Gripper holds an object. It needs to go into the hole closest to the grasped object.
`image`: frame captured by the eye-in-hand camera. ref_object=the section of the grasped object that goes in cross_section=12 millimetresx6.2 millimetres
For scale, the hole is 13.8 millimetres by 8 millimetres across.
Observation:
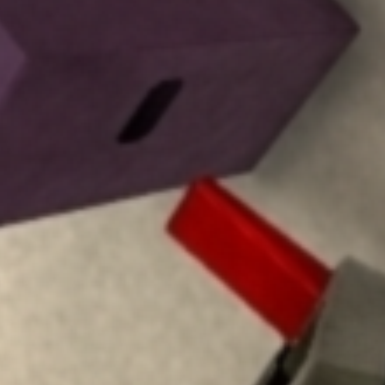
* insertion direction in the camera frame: [-0.63, -0.75, 0.19]
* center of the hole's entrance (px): [150, 111]
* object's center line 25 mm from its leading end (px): [306, 303]
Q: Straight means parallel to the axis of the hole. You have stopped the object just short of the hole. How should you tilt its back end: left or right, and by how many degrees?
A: Left, 11°
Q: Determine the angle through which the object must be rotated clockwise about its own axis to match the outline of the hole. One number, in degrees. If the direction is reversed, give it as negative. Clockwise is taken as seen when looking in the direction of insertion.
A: 1
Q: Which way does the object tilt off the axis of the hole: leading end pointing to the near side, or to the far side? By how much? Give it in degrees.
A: near side, 9°
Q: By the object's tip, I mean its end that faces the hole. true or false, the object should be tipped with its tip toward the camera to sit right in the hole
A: false
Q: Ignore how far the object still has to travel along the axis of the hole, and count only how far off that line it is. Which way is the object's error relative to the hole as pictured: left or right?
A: Left
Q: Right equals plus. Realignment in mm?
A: 4.9 mm
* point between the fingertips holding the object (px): [333, 331]
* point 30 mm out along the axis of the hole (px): [271, 257]
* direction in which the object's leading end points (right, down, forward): [-0.77, -0.64, 0.03]
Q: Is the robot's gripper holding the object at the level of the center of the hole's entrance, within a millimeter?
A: no
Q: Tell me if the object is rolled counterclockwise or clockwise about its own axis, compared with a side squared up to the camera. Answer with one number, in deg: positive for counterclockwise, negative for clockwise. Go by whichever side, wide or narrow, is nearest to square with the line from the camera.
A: 33
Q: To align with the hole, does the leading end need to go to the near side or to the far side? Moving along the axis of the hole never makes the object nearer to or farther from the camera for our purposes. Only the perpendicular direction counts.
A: near side
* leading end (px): [182, 200]
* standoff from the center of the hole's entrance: 12.2 mm
